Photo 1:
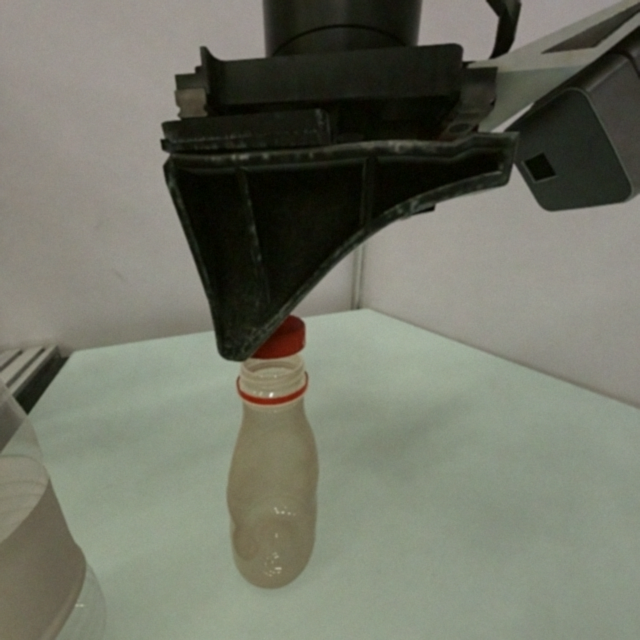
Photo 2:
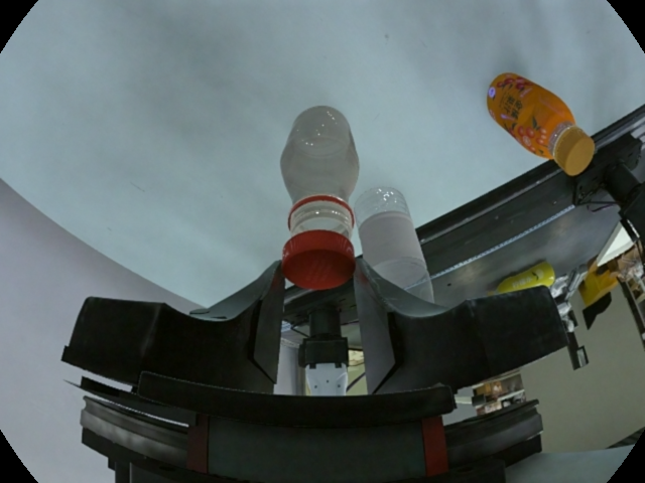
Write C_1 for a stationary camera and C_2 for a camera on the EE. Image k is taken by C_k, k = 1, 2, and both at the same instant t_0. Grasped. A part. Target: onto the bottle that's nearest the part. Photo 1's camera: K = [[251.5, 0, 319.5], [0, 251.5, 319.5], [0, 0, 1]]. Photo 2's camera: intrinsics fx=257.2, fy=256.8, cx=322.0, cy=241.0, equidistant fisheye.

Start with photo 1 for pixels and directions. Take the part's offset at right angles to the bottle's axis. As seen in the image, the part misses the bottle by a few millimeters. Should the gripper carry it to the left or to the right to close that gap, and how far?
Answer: To the right, 1.4 mm
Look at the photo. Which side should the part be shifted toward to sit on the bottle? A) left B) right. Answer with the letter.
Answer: B
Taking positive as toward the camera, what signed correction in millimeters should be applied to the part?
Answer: +2.7 mm
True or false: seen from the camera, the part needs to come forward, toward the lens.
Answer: True
